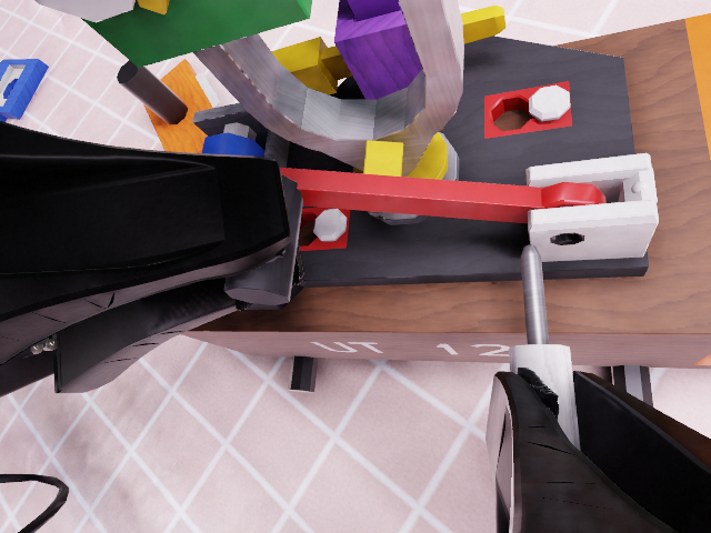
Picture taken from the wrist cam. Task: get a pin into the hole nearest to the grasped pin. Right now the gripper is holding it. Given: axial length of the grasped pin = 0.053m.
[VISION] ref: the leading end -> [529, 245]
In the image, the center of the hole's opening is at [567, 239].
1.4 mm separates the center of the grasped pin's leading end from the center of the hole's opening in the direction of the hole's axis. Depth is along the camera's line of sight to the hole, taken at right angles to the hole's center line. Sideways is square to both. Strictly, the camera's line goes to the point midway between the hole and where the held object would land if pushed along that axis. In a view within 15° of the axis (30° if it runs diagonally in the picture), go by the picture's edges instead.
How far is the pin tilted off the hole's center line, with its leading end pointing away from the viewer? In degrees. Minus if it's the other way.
-5

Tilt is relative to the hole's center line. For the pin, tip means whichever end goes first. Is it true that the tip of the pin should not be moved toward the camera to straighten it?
Yes

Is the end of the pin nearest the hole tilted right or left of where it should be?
left

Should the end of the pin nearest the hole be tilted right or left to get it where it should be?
right
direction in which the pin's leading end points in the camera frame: [0.02, -0.96, 0.27]
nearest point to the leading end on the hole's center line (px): [567, 244]
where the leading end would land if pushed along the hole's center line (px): [529, 240]
